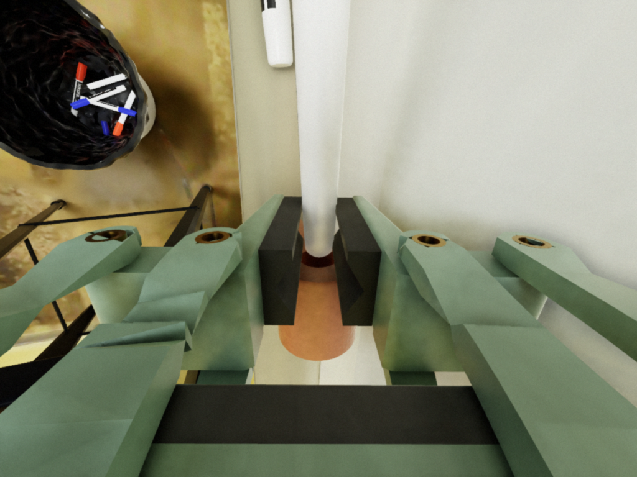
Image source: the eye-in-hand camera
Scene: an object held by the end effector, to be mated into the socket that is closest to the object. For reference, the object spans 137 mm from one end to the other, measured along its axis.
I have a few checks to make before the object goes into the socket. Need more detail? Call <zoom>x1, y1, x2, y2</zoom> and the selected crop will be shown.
<zoom>250, 160, 390, 300</zoom>
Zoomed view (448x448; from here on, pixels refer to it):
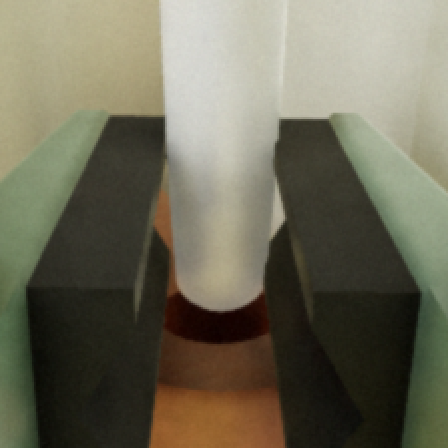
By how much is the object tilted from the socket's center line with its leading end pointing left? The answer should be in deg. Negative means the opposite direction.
0
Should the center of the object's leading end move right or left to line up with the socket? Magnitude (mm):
0 mm
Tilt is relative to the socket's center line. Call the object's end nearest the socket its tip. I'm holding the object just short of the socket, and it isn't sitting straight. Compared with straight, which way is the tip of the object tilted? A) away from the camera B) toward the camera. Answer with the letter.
A
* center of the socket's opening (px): [219, 312]
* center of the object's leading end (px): [221, 283]
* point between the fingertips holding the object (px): [217, 203]
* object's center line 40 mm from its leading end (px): [223, 14]
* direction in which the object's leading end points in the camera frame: [0.00, 0.71, 0.70]
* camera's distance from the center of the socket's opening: 11.2 cm
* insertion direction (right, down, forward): [-0.02, 0.91, 0.41]
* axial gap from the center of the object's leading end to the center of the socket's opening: 5 mm
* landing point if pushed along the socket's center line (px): [220, 313]
